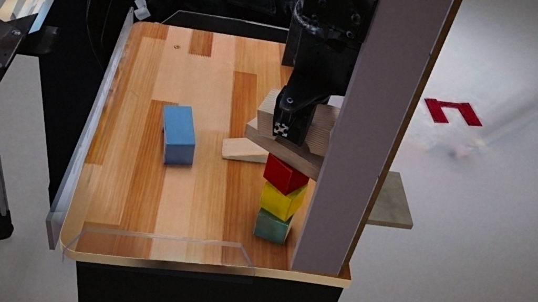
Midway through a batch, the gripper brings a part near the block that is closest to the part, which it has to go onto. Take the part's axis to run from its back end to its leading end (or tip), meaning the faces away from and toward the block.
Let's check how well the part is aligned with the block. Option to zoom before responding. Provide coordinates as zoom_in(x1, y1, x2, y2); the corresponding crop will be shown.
zoom_in(180, 50, 400, 270)
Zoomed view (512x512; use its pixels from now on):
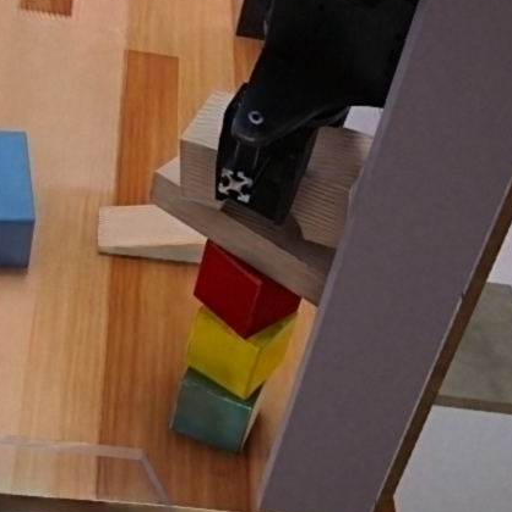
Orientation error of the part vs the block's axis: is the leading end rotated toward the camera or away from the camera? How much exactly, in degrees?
Away, 8°
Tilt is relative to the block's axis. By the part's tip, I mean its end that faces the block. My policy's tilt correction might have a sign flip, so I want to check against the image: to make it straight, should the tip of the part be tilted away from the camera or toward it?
The tip should be tilted toward the camera.
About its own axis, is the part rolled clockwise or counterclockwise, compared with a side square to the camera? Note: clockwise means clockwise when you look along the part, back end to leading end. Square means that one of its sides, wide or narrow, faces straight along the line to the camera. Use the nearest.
Clockwise
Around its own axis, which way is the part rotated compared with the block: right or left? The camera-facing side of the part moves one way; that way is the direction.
Right
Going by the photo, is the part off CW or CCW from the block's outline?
It's off 13° CCW.
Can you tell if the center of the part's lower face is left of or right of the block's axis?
Left
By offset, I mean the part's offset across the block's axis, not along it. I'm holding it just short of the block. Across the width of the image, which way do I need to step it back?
To the right.
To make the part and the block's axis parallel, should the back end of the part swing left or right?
Right
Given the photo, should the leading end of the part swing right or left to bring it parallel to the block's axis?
Left
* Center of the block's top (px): (276, 214)
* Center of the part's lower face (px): (276, 198)
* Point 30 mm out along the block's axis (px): (295, 148)
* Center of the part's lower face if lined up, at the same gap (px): (281, 199)
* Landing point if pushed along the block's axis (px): (271, 214)
